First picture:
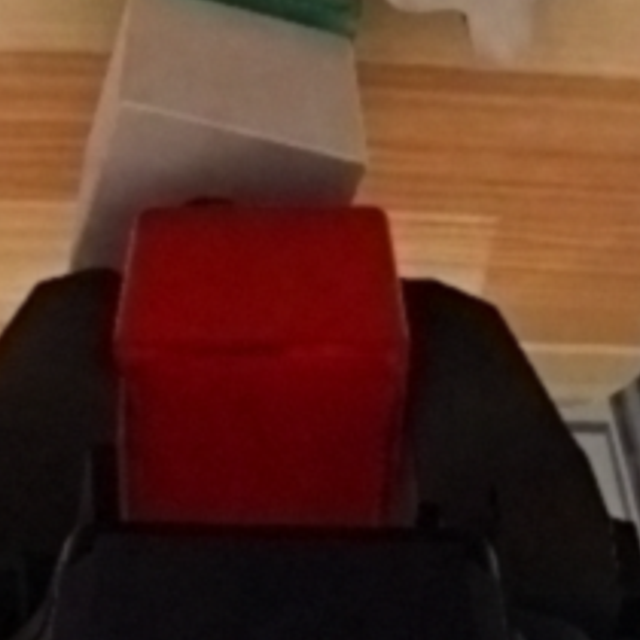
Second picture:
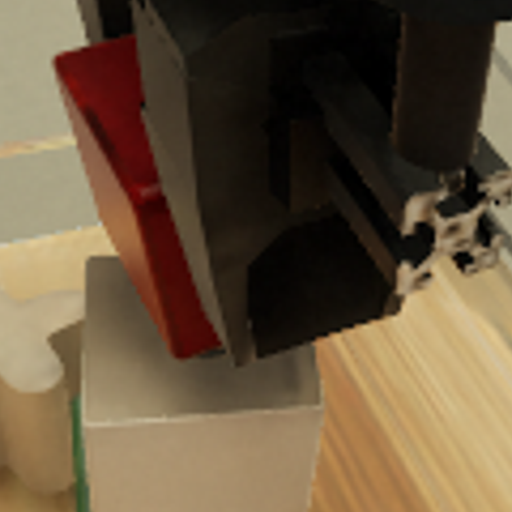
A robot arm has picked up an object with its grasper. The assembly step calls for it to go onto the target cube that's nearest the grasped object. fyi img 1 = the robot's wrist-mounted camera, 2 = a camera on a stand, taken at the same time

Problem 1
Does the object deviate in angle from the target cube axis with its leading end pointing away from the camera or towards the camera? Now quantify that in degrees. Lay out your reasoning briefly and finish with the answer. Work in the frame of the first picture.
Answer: Leading end at x=261, y=310
20 mm back along its center line: x=261, y=410
If it were straight, that would be at x=263, y=432
The difference has a component of 19.6 px towards the camera
At about 6.14 px/mm, that's 19.6 / 6.14 = 3.2 mm
Its tail end leans asin(3.2 / 20) = 9° that way, so its leading end points away from the camera
So: away, 9°
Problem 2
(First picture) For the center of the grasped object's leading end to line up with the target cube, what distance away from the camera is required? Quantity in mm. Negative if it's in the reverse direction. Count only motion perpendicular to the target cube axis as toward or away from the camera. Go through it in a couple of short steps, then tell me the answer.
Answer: The first picture: leading end at x=261, y=310, target cube at x=211, y=228
The second picture: leading end at x=244, y=254, target cube at x=201, y=326
Let g be the gap along the axis, d the offset away from the first picture's camera, and s the offset to the right in the first picture
s ≈ 6.0 mm
In the first picture it looks 9.8 mm out along the axis: 0.63 g + 0.78 d - 0.02 s = 9.8
In the second picture it looks 5.7 mm across the axis (right is positive): 0.93 d - 0.36 s = 5.7
Solving: g = 5.3 mm, d = 8.5 mm
So: -8.5
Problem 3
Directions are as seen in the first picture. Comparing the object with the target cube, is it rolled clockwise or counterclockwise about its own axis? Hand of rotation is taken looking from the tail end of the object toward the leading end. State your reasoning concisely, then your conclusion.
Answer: Across its leading end, its midline runs from x=142, y=309 to x=379, y=310
Matched to the target cube, that would run from x=146, y=279 to x=372, y=339
So it's rolled about 17° counterclockwise
So: counterclockwise
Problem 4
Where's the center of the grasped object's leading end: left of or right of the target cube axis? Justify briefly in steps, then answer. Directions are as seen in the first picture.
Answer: Leading end at x=261, y=310, target cube at x=211, y=228
Gap along the axis ≈ 5.4 mm
Pushed straight on, it lands at x=260, y=280
Its miss has a component of 48.6 px right
Scale that way ≈ 8.14 px/mm
Offset = 48.6 / 8.14 = 6.0 mm
So: right
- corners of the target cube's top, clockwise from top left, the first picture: x=117, y=101, x=373, y=164, x=292, y=339, x=63, y=288
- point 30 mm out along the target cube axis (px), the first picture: x=208, y=410
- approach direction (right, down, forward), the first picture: [0.06, -0.70, 0.71]
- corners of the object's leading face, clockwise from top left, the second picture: x=100, y=223, x=301, y=158, x=392, y=285, x=176, y=370
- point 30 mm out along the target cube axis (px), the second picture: x=202, y=144
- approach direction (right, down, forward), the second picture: [-0.21, 0.71, 0.67]
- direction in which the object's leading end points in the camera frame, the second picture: [-0.09, 0.65, 0.75]
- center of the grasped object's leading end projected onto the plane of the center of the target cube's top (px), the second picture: x=243, y=282
